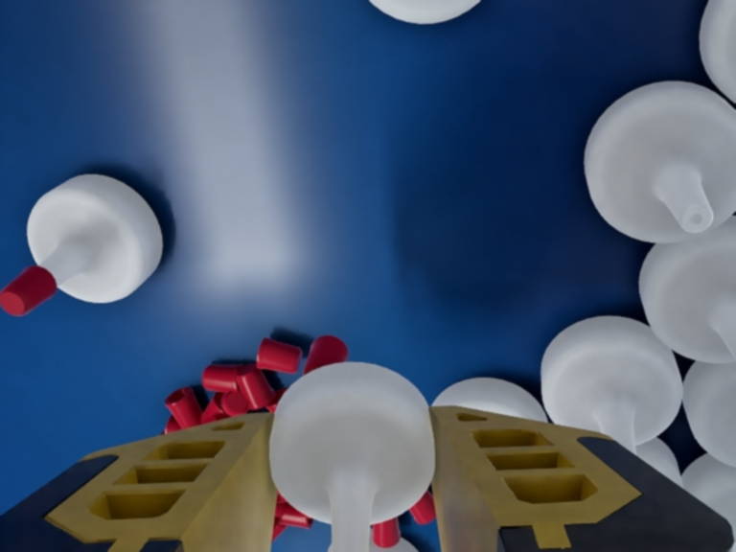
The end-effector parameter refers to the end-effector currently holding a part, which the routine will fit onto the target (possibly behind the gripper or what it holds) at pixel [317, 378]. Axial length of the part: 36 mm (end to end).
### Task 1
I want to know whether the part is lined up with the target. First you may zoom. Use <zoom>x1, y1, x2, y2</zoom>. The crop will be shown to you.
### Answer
<zoom>230, 342, 440, 552</zoom>
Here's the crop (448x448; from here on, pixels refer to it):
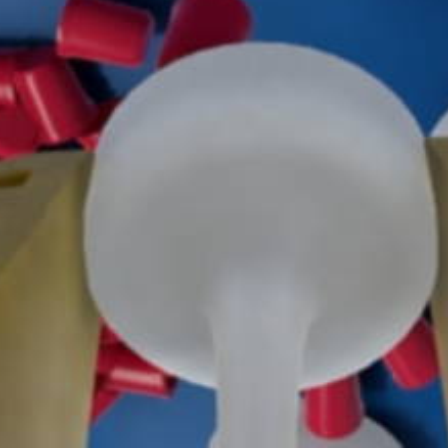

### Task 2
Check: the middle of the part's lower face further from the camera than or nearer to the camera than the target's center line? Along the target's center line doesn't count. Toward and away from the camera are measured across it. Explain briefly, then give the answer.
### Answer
Leading end at [262, 184], target at [187, 78]
Gap along the axis ≈ 6.1 mm
Pushed straight on, it lands at [275, 145]
Its miss has a component of 30.7 px further from the camera
Scale that way ≈ 8.17 px/mm
Offset = 30.7 / 8.17 = 3.8 mm
So: further

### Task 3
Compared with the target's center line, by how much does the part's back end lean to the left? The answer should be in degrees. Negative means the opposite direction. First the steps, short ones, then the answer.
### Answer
Leading end at [262, 184]
30 mm back along its center line: [257, 429]
If it were straight, that would be at [180, 428]
The difference has a component of 71.2 px to the right
At about 12.99 px/mm, that's 71.2 / 12.99 = 5.5 mm
Its back end leans asin(5.5 / 30) = 11° that way, so its leading end points to the left
So: -11
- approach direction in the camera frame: [0.19, -0.44, 0.88]
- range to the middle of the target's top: 15.1 cm
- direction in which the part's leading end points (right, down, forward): [0.00, -0.44, 0.90]
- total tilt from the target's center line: 11°
